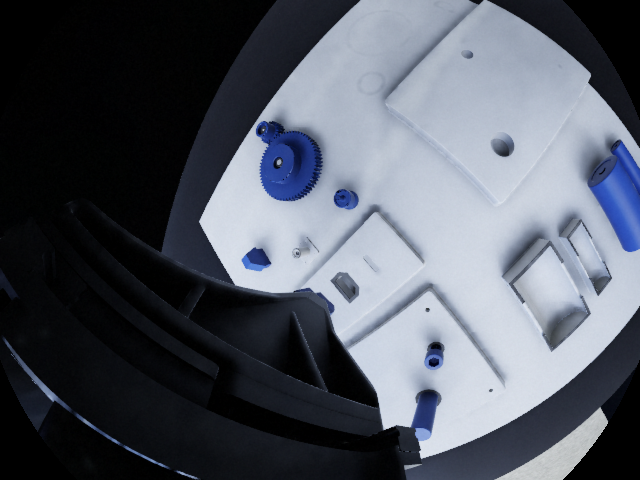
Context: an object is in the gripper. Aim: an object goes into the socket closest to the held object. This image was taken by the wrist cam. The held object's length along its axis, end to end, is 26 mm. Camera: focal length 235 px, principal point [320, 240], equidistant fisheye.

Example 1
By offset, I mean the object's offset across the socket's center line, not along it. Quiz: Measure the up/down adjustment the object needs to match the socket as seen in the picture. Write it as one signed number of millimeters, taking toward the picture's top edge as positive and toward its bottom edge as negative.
+2.3 mm

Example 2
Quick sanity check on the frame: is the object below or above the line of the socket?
Below

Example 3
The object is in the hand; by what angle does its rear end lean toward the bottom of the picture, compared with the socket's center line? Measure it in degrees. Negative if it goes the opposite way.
-8
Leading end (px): [323, 303]
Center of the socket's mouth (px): [346, 286]
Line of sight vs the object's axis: 29°
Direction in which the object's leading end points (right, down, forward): [0.47, 0.06, 0.88]
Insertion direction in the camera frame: [0.49, -0.07, 0.87]
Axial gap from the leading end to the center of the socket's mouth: 35.6 mm
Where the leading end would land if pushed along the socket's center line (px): [346, 289]
